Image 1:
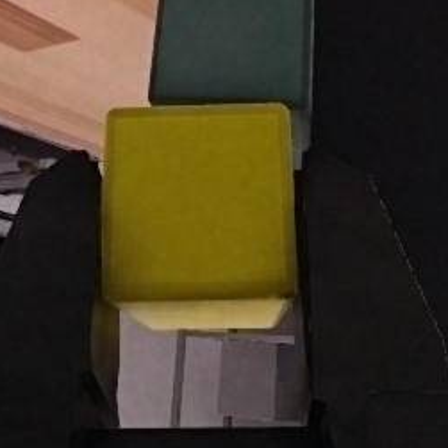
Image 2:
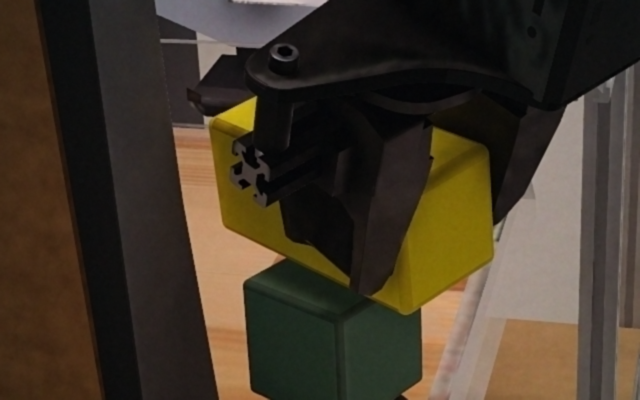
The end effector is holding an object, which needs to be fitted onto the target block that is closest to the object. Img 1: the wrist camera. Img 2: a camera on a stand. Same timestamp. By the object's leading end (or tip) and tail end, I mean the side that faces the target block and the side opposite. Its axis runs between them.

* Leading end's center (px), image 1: (204, 155)
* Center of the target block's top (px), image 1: (233, 129)
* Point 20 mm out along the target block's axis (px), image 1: (227, 233)
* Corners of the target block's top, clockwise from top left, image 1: (144, 103), (309, 107), (310, 152), (172, 147)
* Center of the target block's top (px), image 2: (331, 274)
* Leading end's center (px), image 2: (354, 245)
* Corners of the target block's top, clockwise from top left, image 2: (239, 280), (325, 232), (423, 267), (338, 319)
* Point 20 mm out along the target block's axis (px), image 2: (327, 193)
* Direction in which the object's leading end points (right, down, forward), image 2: [0.10, 0.86, 0.49]
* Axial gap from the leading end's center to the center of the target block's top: 6.1 mm
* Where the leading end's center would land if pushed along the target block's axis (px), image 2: (355, 269)
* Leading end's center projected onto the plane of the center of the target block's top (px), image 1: (206, 124)
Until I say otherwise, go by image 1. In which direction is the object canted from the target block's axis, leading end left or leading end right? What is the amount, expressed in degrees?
5° left
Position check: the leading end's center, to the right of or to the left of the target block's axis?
Left
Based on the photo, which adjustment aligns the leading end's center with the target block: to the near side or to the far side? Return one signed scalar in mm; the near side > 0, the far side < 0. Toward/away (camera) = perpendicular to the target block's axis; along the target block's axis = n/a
-2.1
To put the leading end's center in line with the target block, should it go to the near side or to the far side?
Far side
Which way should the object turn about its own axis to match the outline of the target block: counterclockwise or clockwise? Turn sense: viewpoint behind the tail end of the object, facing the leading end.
Counterclockwise
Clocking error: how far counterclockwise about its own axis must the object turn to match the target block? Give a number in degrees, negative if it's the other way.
5
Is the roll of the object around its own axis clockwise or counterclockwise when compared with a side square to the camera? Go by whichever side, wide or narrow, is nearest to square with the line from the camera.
Counterclockwise
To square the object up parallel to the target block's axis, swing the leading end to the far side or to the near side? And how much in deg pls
1° to the near side
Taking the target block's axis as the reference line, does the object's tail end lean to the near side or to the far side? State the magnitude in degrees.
1° to the near side
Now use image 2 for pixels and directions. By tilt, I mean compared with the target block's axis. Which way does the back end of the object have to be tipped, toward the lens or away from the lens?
Away from the lens
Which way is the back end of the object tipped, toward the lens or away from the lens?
Toward the lens
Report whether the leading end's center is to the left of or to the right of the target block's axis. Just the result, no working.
Right
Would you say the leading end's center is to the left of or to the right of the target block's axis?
Right
